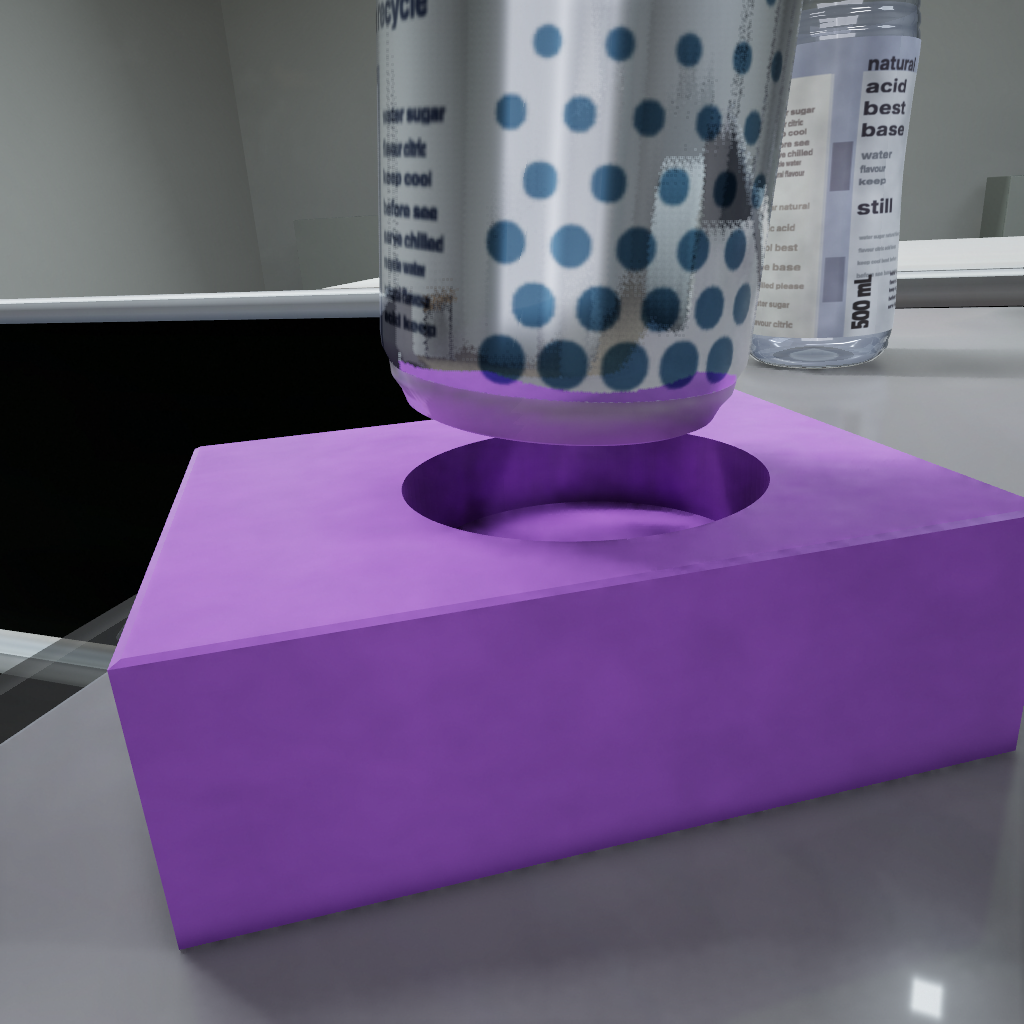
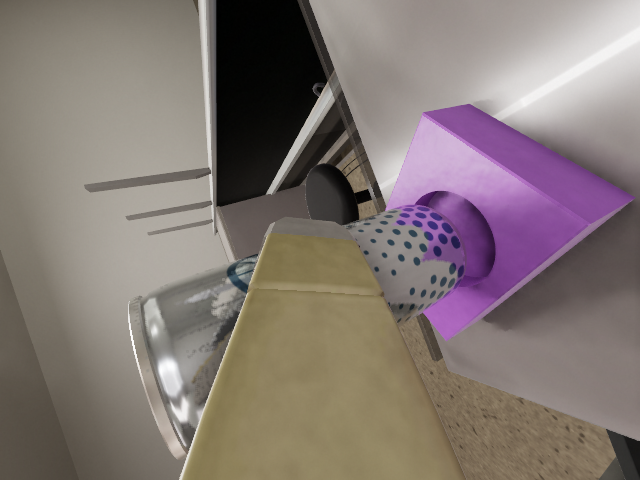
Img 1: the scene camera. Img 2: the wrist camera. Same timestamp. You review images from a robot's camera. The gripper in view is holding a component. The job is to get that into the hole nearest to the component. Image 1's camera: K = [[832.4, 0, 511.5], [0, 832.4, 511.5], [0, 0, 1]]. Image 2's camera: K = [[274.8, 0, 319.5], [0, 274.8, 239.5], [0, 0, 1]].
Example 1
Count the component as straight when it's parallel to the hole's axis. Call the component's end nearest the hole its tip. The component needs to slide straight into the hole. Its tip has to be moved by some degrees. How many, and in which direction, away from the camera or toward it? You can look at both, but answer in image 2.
6 degrees, toward the camera.
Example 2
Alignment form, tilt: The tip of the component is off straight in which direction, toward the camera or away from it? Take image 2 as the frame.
The tip is off straight by 6° away from the camera.
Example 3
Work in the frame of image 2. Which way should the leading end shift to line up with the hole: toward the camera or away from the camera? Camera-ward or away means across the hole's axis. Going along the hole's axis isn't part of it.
Toward
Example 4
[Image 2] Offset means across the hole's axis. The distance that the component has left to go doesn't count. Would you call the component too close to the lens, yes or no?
No
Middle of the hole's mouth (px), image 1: [581, 473]
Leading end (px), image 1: [558, 403]
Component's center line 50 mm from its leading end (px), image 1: [584, 23]
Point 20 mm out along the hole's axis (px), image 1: [578, 342]
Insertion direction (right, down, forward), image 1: [0.06, 0.94, 0.34]
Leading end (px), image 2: [427, 247]
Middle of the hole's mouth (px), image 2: [445, 239]
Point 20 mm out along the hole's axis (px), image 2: [418, 251]
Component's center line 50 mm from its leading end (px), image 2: [357, 280]
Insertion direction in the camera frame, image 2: [0.87, -0.31, 0.38]
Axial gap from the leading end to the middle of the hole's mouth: 11.0 mm
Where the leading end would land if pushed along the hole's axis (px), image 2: [441, 241]
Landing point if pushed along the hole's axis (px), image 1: [561, 473]
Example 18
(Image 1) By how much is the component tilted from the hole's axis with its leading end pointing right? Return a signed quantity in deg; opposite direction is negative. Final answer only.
-6
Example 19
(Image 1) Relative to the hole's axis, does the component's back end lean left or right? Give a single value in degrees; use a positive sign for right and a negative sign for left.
6
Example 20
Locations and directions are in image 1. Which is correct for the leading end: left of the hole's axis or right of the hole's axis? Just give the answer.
Left
